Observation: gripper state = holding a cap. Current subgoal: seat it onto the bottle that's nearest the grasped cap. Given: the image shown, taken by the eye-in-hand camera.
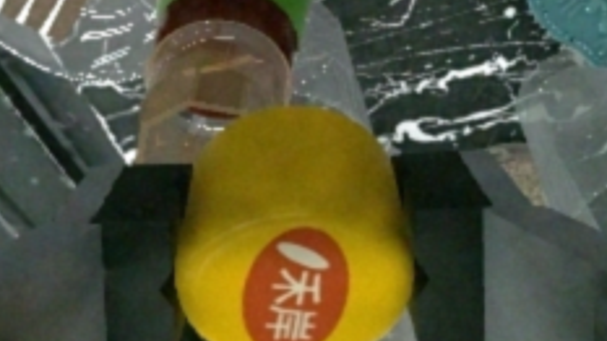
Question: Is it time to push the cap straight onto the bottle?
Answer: Not yet. Swing the cap's back end 5° away from the camera, pivoting on its leading end. Shift the cap 14.9 mm left and 7.1 mm away from the camera. Then push it straight on.
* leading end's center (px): x=293, y=187
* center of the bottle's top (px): x=205, y=155
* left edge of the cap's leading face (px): x=191, y=180
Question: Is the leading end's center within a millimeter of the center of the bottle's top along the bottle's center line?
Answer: no
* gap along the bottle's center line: 10.9 mm
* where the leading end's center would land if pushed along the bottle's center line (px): x=293, y=132
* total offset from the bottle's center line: 16.5 mm
